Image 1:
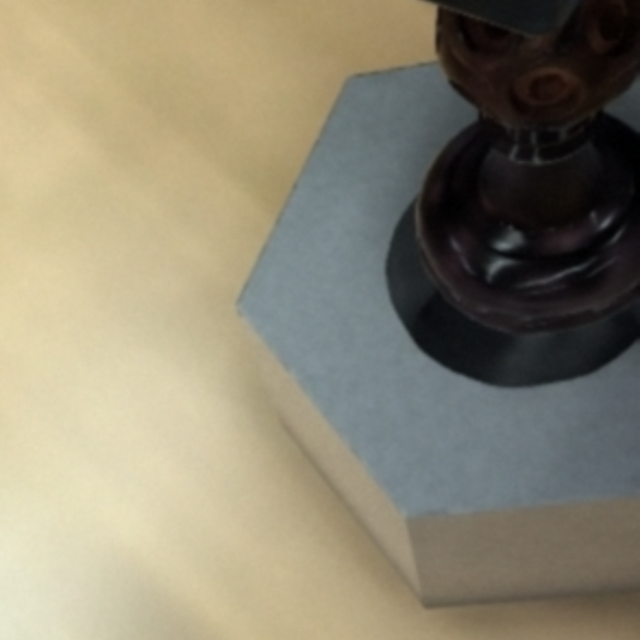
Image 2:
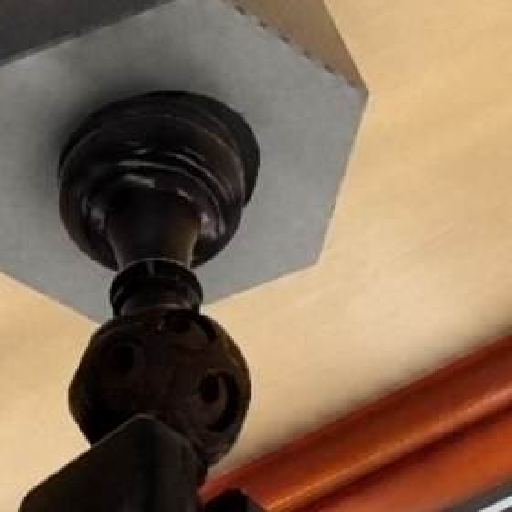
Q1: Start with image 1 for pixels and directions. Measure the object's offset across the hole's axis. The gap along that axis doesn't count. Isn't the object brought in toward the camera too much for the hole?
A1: No
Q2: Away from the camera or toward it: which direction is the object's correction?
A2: Toward the camera.
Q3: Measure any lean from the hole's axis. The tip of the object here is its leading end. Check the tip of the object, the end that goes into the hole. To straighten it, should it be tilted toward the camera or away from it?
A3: Away from it
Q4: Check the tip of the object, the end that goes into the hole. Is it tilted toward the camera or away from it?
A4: Toward the camera
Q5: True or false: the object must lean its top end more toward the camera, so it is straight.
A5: True
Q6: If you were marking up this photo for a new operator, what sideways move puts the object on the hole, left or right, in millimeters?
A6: Left, 2.2 mm
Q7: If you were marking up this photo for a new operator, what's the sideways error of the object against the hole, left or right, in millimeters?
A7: Right, 2.2 mm
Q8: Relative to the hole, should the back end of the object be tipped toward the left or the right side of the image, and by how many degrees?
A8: Toward the right side, 2 degrees
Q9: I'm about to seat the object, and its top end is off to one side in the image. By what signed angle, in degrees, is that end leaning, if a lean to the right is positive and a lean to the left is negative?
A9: -2°
